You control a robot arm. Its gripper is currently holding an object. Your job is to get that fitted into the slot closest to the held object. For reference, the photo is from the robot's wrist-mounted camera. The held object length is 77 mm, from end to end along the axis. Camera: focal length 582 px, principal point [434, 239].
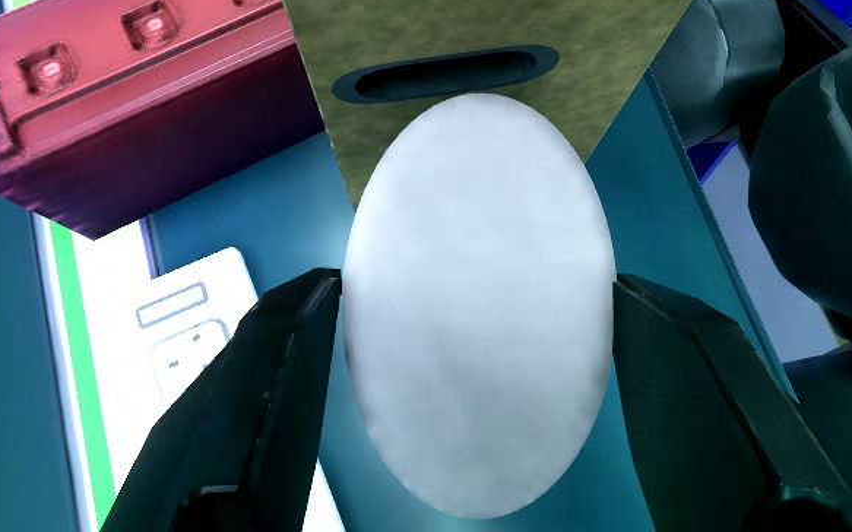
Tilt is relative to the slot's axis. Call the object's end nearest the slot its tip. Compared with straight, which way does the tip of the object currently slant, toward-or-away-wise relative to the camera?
Toward the camera

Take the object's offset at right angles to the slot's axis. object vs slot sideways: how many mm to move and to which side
6.4 mm, left

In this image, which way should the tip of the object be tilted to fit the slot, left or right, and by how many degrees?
Left, 12 degrees

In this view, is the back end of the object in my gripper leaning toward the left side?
Yes

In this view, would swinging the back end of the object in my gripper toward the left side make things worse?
Yes

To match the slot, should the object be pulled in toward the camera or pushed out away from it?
Pushed out
